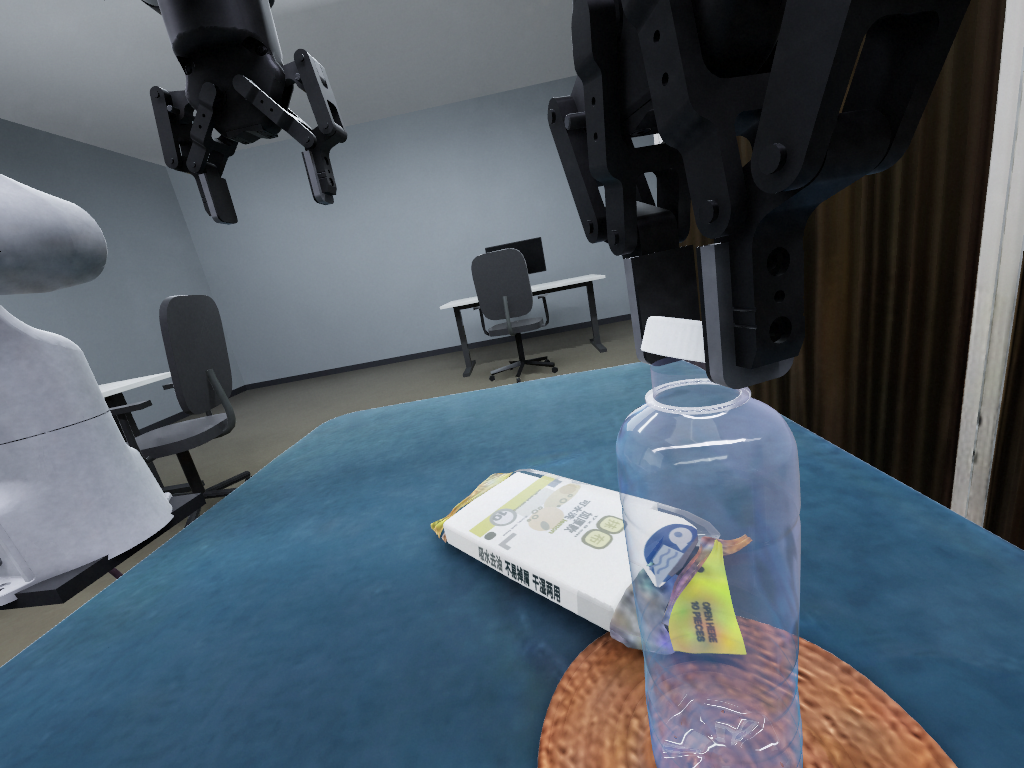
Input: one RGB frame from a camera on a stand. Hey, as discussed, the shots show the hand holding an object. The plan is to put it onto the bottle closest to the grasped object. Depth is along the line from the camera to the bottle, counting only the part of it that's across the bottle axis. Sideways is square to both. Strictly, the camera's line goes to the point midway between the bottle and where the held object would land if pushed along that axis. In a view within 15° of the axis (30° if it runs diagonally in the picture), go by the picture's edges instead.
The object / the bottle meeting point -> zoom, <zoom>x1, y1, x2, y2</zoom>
<zoom>620, 250, 810, 440</zoom>
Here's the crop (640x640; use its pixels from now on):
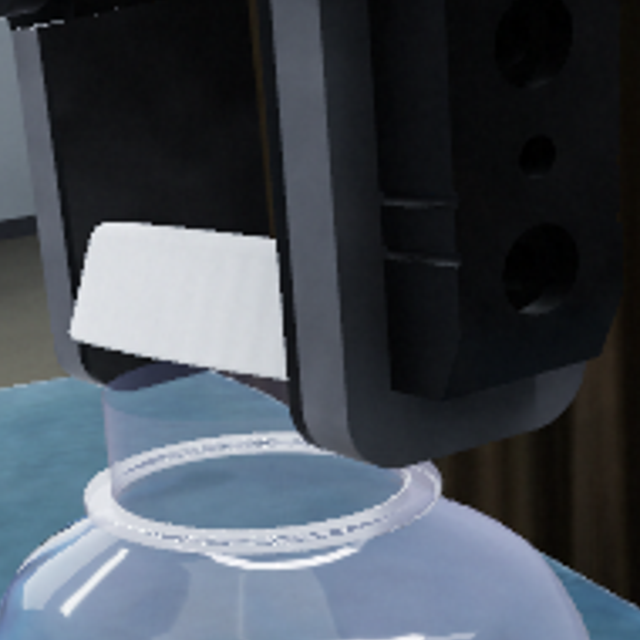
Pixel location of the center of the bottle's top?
(253, 481)
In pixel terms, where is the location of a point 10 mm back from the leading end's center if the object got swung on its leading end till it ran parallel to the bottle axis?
(238, 255)
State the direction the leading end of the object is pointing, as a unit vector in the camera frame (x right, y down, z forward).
[-0.13, 0.98, 0.18]
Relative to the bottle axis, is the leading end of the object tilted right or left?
Left
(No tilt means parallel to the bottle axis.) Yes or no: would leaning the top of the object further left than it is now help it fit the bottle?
yes
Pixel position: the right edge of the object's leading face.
(439, 393)
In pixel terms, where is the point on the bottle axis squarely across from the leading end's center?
(244, 362)
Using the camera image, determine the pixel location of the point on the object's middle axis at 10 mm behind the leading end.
(269, 254)
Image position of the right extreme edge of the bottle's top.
(441, 470)
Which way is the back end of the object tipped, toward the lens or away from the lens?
Away from the lens
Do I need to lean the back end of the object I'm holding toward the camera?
Yes.
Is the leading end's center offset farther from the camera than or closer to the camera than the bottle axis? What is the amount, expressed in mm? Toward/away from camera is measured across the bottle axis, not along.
Closer, 0.2 mm
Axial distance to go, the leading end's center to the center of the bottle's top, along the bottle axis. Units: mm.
11.5 mm
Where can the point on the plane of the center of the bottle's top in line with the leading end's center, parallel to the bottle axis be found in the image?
(255, 481)
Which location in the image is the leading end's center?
(246, 363)
